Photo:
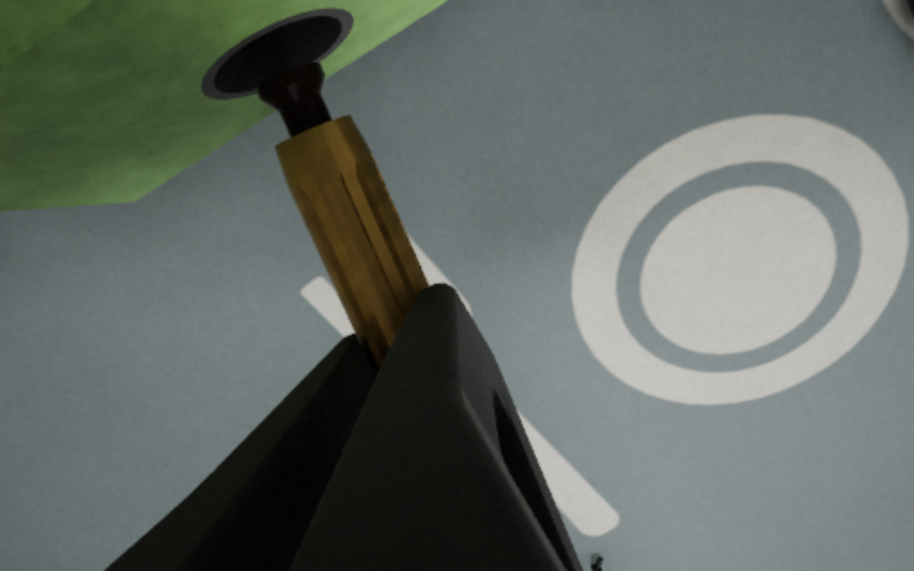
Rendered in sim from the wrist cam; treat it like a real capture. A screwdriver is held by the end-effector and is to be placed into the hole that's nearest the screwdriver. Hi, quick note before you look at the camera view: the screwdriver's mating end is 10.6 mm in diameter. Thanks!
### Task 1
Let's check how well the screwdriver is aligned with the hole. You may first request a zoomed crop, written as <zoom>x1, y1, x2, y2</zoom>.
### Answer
<zoom>80, 0, 600, 520</zoom>
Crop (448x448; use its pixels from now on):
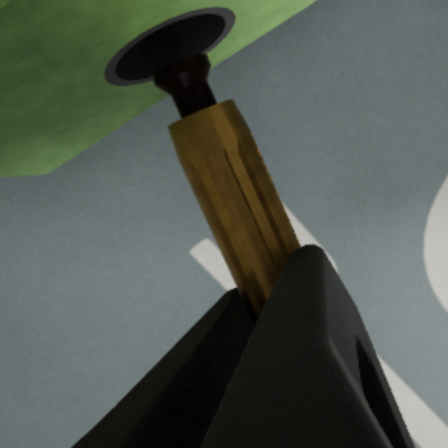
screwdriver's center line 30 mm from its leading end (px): (269, 266)
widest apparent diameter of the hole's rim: 122 px
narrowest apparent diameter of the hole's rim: 42 px
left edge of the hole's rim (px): (117, 76)

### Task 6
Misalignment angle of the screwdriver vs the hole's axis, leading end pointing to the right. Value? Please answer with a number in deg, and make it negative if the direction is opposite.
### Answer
4.3
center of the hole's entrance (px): (171, 48)

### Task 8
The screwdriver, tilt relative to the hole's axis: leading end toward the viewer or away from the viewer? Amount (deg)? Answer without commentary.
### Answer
toward, 9.4°

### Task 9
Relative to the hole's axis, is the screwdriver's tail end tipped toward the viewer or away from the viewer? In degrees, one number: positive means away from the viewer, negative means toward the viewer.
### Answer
9.4
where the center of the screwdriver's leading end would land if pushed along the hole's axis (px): (170, 48)
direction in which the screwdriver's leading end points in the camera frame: [-0.39, -0.90, -0.19]
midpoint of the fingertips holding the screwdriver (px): (291, 298)
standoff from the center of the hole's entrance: 2 mm
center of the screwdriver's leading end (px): (178, 63)
